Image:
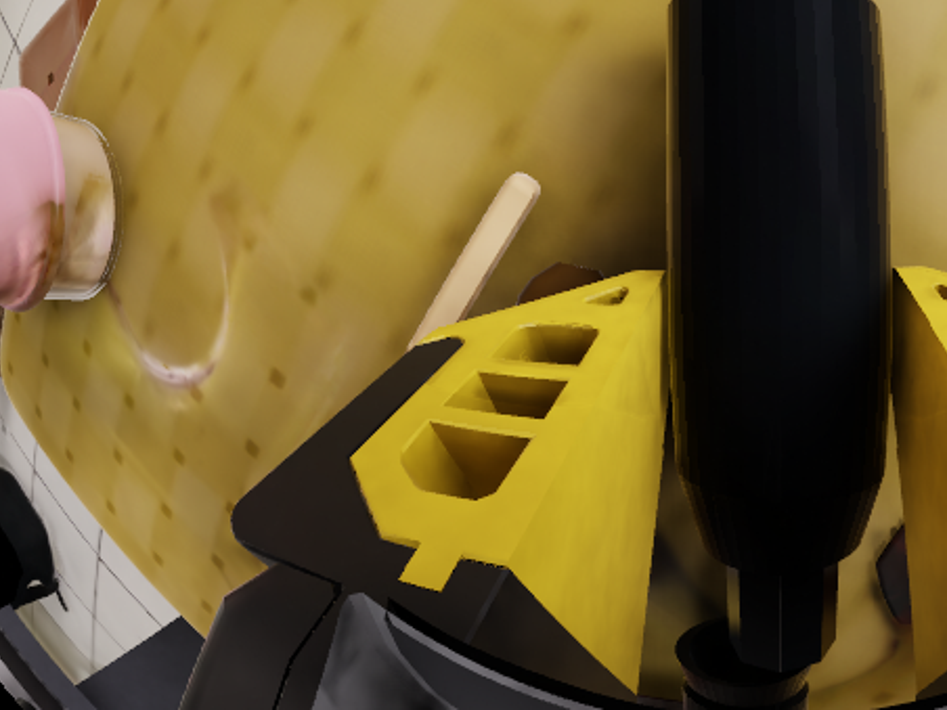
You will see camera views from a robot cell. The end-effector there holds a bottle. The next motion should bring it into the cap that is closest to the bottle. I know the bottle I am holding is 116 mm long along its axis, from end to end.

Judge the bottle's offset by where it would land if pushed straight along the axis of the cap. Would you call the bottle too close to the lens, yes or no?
Yes
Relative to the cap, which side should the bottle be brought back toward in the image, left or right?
Left
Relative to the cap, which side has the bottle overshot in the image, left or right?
Right
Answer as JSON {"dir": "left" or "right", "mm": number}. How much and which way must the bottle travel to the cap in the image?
{"dir": "left", "mm": 6.4}
